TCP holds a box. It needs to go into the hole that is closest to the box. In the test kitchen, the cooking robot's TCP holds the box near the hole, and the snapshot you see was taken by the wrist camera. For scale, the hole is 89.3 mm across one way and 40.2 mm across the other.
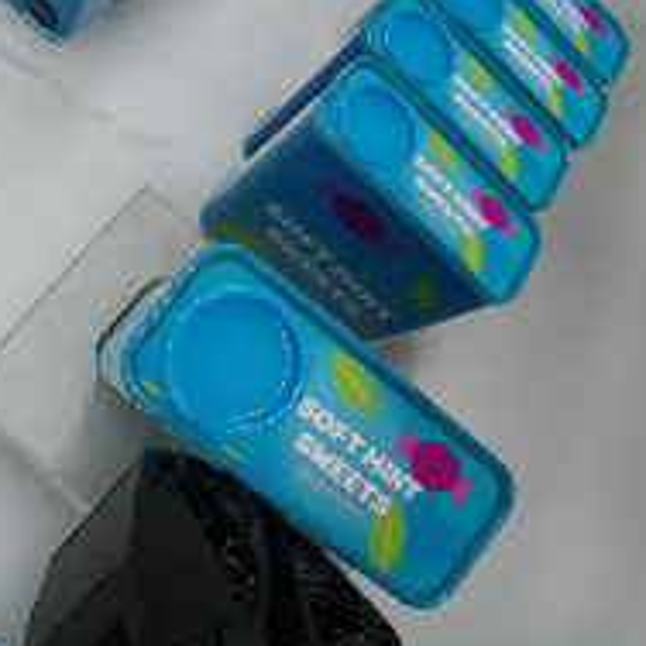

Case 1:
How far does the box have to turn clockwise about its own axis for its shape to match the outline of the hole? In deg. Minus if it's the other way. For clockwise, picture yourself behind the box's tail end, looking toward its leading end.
3

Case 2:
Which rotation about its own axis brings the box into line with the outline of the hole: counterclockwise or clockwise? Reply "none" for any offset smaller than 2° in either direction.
clockwise

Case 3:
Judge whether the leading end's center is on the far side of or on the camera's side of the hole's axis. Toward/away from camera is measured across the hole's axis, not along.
camera's side

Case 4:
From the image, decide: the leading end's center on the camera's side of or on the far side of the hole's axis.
camera's side

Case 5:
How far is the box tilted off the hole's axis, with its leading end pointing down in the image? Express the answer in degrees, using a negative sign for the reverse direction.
-6

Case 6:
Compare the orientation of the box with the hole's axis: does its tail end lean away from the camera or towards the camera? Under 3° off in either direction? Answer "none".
towards

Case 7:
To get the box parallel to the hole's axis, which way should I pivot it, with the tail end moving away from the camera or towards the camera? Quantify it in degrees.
away, 12°
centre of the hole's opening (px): (229, 402)
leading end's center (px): (229, 407)
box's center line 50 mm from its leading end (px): (270, 419)
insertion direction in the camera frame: [-0.28, 0.24, 0.93]
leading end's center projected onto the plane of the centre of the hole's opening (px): (218, 410)
